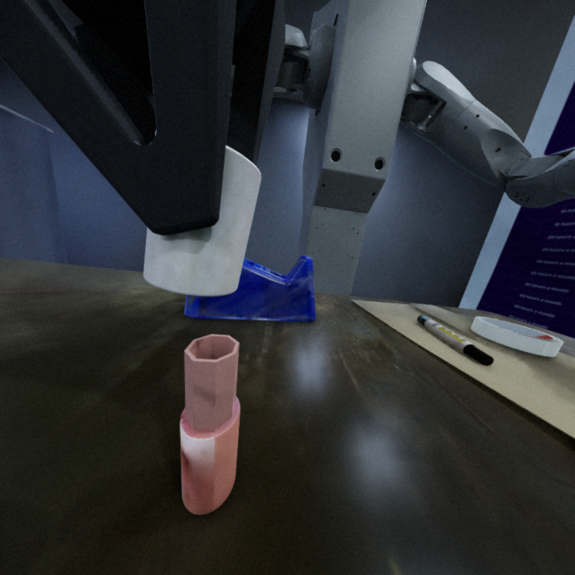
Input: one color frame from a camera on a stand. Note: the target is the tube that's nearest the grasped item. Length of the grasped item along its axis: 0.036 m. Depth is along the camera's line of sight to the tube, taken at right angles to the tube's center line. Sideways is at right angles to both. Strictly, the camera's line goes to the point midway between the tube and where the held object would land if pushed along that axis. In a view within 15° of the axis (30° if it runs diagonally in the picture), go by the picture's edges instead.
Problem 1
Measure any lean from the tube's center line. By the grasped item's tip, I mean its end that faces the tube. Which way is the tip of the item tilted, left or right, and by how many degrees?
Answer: Left, 8 degrees
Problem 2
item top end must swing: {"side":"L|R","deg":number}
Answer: {"side":"L","deg":8}
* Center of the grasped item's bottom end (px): (195, 281)
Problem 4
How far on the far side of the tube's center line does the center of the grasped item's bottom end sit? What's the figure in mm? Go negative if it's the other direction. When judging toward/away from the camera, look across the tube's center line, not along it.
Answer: -8.2
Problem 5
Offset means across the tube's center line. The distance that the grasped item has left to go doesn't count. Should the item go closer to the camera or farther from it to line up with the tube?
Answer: Farther
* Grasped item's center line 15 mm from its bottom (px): (203, 234)
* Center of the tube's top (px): (213, 346)
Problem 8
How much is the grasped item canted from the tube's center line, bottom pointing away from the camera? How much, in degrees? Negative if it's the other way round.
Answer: 4
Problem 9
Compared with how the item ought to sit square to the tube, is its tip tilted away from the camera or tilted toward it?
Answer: Away from the camera
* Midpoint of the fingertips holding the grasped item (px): (211, 235)
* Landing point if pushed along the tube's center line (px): (195, 361)
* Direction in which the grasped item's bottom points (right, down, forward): [-0.27, 0.93, 0.23]
